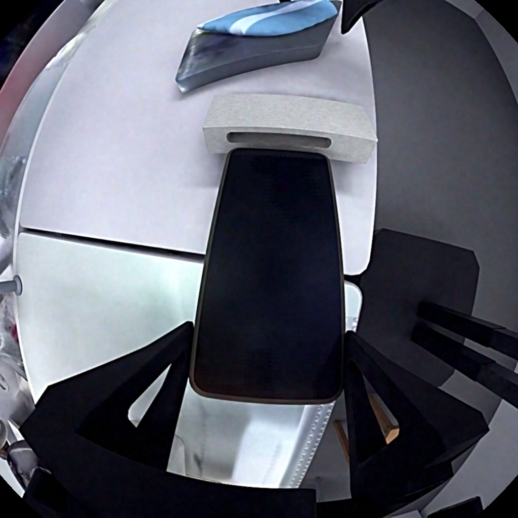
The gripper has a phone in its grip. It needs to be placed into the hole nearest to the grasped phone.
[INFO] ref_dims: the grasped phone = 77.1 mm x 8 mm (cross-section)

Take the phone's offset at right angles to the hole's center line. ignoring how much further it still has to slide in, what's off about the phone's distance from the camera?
it's too far
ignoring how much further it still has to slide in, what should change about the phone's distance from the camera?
make it closer
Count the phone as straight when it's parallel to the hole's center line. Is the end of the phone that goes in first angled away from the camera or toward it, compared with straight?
away
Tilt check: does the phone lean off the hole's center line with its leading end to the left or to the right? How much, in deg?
Right, 1°
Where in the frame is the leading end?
[279, 151]
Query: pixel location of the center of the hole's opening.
[279, 138]
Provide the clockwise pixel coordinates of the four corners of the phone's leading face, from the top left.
[234, 146], [323, 152], [321, 158], [235, 152]
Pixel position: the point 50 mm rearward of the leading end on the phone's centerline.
[277, 201]
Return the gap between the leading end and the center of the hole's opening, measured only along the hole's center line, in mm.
6.3 mm
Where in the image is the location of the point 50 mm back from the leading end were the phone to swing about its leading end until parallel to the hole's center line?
[278, 203]
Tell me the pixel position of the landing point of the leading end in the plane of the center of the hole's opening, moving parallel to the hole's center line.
[279, 145]
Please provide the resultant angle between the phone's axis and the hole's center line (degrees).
3°
